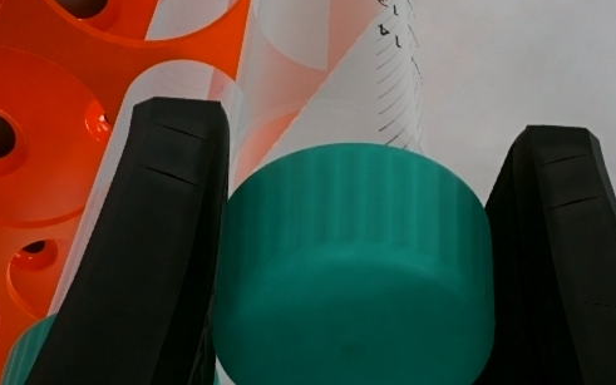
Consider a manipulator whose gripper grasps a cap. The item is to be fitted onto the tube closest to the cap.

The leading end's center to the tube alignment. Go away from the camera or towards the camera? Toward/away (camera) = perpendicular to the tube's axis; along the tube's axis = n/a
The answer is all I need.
Towards

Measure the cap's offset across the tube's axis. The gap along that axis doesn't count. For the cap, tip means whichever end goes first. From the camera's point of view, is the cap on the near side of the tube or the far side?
The far side.

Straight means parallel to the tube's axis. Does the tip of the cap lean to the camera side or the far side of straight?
It leans to the camera side, by 8°.

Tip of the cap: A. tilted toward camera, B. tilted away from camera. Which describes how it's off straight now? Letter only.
A
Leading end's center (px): [354, 243]
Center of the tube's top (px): [325, 191]
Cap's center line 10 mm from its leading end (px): [353, 343]
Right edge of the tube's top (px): [433, 192]
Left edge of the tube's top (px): [216, 190]
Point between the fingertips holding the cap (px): [358, 168]
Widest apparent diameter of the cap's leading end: 273 px
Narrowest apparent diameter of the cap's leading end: 190 px
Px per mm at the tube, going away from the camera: 10.5
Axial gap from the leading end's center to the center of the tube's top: 2.9 mm
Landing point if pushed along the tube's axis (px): [354, 221]
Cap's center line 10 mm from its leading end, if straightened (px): [355, 329]
